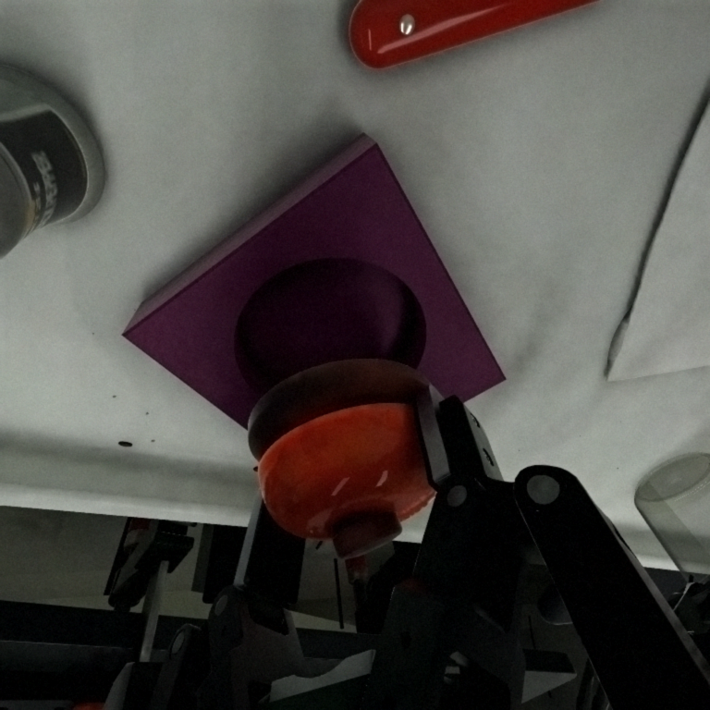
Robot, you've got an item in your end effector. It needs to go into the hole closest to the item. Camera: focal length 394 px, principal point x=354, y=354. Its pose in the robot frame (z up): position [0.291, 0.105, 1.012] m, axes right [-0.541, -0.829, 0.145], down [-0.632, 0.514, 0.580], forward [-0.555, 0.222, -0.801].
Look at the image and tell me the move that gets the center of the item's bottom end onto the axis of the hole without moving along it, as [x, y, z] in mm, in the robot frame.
[18.0, -9.7, 0.0]
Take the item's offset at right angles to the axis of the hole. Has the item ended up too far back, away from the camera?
Yes
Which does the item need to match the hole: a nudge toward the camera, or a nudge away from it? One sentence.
It needs a nudge toward the camera.
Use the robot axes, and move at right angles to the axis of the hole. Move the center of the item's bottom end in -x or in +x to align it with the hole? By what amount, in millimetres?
+x, 18.0 mm
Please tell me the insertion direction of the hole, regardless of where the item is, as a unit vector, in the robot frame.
[0.00, 0.00, -1.00]
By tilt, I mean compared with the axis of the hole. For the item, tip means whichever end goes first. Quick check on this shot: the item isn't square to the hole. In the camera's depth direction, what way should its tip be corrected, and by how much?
Away from the camera, 13°
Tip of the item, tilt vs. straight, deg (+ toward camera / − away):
13°
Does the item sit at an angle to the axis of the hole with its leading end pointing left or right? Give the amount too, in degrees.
left, 1°
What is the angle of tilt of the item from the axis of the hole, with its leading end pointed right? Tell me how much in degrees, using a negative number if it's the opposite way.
-1
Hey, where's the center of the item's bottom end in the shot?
x=344, y=420
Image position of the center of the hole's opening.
x=333, y=349
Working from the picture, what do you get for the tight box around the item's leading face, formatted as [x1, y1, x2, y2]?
[248, 358, 434, 465]
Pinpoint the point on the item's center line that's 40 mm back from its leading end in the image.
x=366, y=526
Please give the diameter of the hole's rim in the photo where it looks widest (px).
193 px
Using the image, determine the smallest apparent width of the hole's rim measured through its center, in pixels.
159 px
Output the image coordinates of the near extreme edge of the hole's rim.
x=317, y=259
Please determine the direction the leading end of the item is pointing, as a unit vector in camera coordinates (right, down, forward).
[-0.19, -0.74, 0.65]
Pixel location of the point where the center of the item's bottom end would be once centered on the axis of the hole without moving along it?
x=338, y=380
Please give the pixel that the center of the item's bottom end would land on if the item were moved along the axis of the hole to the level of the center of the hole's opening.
x=339, y=388
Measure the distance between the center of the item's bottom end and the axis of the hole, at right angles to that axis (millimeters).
20.4 mm
